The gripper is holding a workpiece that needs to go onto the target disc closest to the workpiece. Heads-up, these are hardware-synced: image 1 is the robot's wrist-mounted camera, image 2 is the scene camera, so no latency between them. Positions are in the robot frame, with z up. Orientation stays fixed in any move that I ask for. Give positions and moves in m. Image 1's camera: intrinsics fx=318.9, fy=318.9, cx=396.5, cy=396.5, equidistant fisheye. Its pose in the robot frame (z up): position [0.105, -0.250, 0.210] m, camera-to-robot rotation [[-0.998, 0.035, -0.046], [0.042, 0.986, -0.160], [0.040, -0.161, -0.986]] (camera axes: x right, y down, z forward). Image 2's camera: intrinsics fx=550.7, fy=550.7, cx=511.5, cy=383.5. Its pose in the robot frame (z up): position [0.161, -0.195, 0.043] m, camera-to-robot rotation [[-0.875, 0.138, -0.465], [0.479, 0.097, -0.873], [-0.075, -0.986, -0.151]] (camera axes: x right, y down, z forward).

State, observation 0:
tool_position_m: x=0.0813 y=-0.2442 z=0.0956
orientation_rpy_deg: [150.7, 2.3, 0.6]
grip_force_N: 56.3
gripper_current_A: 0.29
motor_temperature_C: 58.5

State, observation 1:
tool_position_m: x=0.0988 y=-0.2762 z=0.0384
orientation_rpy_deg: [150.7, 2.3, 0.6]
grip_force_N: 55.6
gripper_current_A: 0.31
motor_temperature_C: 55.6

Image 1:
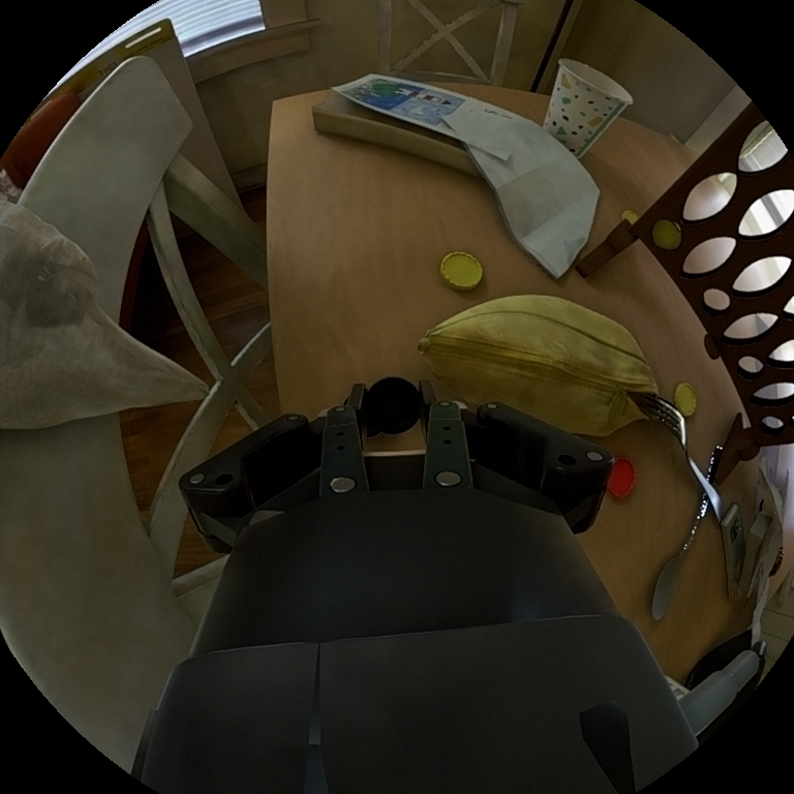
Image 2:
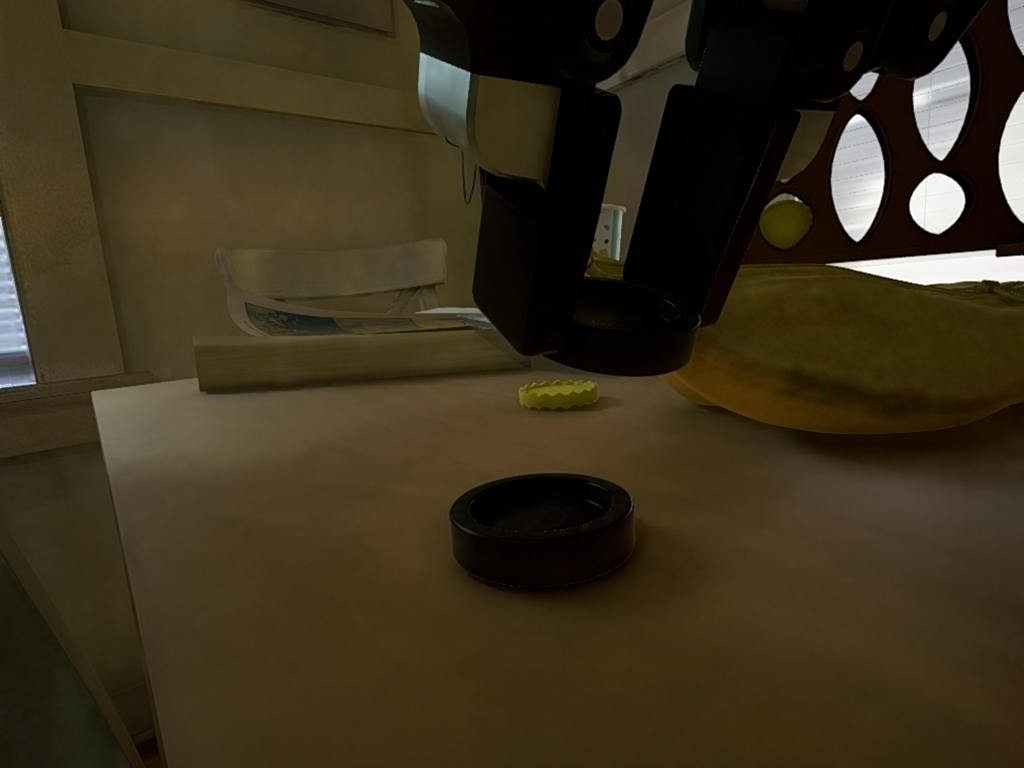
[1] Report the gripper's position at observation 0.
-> x=0.0813 y=-0.2442 z=0.0956

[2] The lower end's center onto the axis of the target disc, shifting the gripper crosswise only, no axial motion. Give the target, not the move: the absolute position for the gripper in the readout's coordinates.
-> x=0.1153 y=-0.2743 z=0.0384

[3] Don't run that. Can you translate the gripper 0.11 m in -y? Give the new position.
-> x=0.0988 y=-0.3862 z=0.0384
